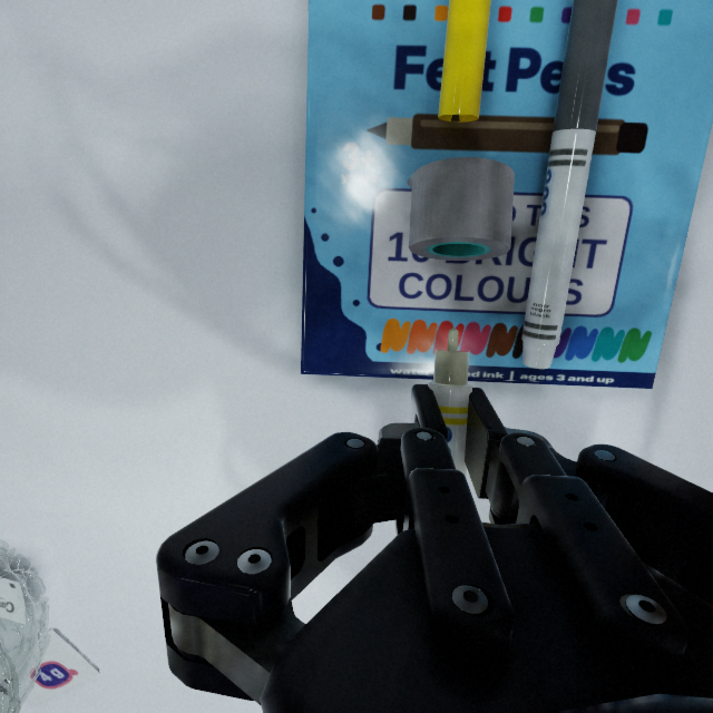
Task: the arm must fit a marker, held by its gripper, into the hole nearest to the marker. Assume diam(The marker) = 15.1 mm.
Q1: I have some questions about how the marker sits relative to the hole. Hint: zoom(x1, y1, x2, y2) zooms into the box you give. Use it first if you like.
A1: zoom(310, 220, 610, 520)
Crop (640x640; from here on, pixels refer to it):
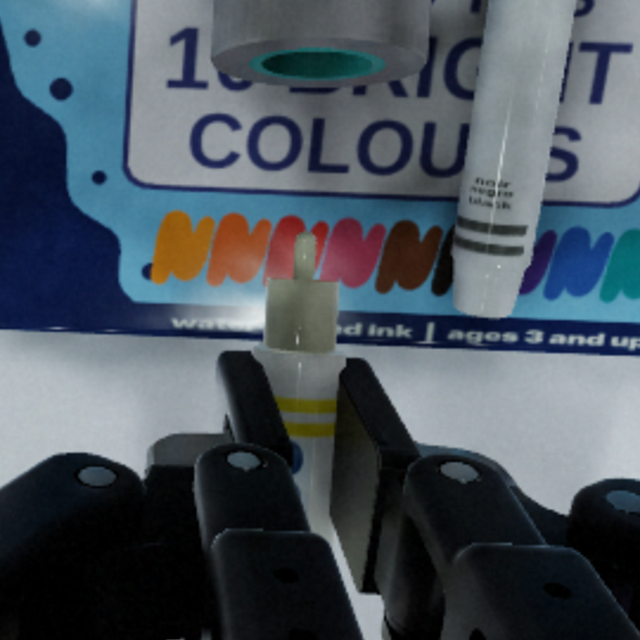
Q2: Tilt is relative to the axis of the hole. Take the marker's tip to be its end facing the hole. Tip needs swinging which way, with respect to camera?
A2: Away from the camera.
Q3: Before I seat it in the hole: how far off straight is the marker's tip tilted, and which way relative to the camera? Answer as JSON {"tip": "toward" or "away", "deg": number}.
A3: {"tip": "toward", "deg": 4}
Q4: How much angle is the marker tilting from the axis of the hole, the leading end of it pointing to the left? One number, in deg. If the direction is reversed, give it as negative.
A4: -1
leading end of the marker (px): [306, 231]
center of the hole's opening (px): [316, 65]
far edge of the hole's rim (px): [315, 77]
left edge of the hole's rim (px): [261, 64]
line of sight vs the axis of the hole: 76°
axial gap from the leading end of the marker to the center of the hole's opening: 28 mm
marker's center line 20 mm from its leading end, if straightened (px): [299, 355]
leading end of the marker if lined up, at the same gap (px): [307, 232]
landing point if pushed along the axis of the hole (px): [315, 60]
